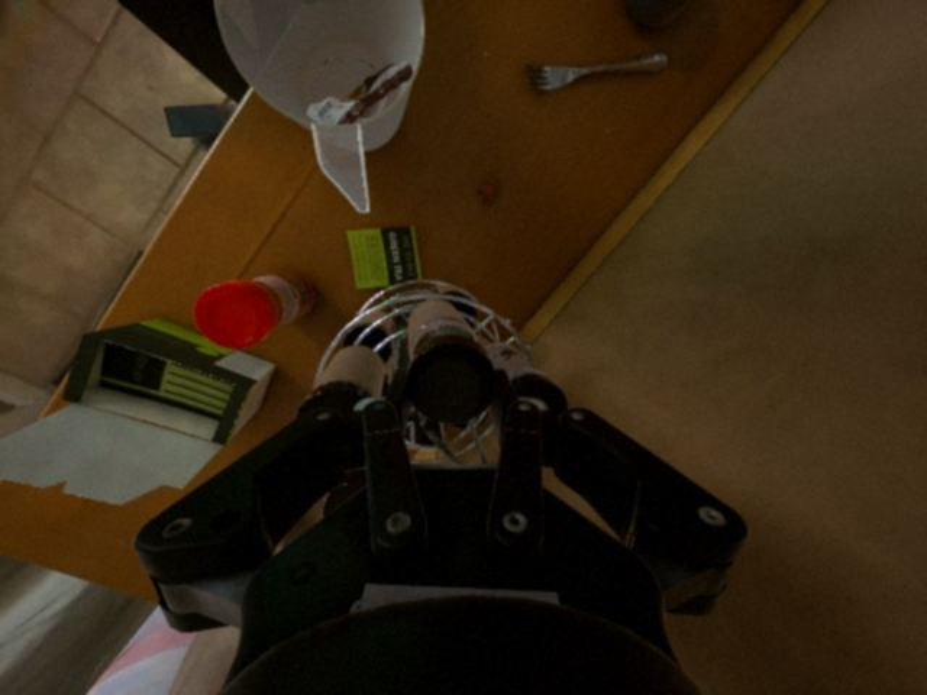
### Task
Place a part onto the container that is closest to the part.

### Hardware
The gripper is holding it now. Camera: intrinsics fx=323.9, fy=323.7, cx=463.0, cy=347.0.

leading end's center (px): (451, 374)
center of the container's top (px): (444, 351)
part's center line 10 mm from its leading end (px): (451, 384)
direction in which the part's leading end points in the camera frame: [-0.04, -0.38, 0.92]
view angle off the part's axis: 27°
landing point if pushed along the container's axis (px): (444, 354)
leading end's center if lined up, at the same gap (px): (451, 370)
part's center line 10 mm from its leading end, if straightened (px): (454, 382)
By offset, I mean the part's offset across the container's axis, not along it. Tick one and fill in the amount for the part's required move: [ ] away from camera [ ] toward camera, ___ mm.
Toward camera, 1.9 mm
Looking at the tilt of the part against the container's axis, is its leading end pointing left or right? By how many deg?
right, 8°
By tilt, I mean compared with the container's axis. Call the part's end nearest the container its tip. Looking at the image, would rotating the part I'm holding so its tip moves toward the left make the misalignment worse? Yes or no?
No
